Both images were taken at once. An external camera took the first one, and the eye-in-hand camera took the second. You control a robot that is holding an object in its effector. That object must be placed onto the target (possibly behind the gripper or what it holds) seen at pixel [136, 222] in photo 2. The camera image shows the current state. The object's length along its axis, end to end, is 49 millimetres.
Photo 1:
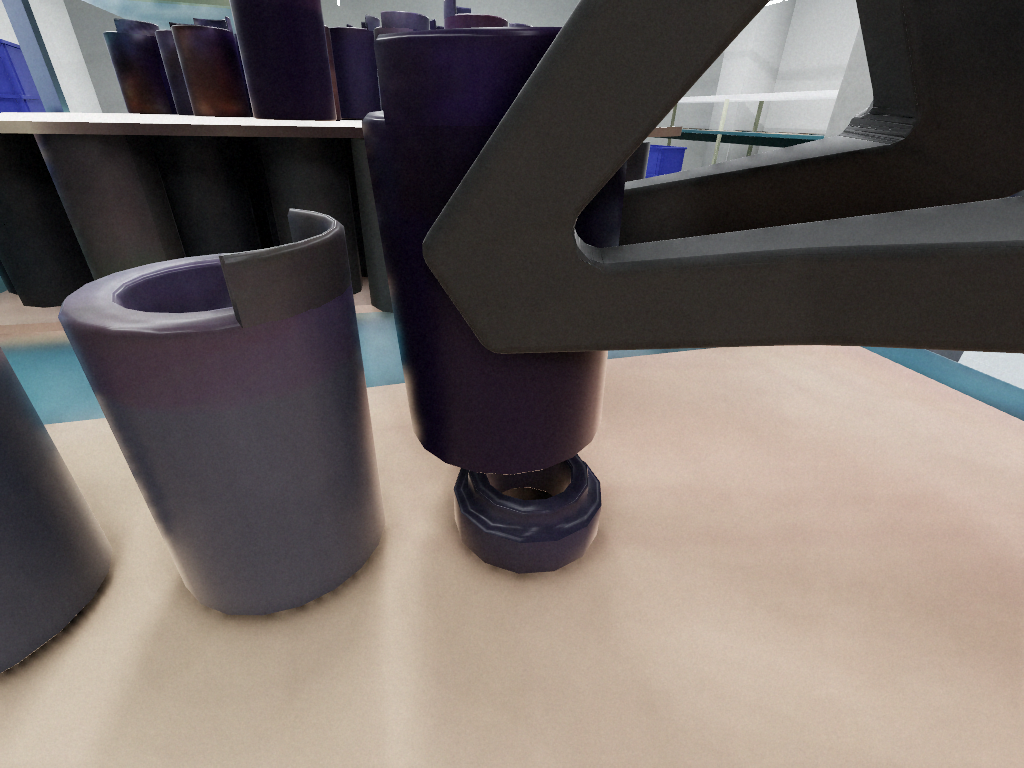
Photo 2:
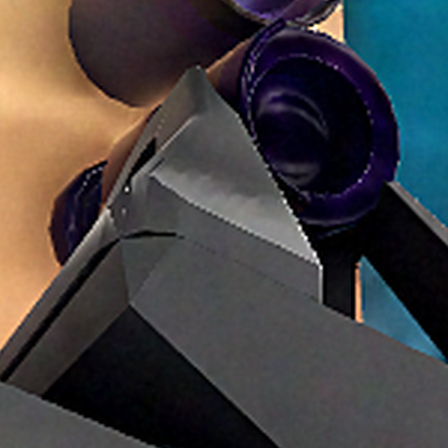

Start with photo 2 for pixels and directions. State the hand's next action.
Tilt the object's tail end 4° toward the bottom of the picture, pivoting on its leading end. Move the object 5.3 mm to the near side. Then push it straight on.
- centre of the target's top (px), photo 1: (529, 468)
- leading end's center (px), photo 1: (506, 412)
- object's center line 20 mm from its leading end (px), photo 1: (502, 298)
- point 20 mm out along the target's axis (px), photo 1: (535, 361)
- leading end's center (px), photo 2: (181, 199)
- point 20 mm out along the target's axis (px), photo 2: (189, 201)
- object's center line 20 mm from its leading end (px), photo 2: (236, 168)
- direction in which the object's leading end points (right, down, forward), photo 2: [-0.38, 0.28, 0.88]
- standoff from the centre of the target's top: 8.7 mm
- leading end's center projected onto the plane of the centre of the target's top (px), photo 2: (159, 208)
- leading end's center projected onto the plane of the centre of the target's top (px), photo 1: (505, 455)
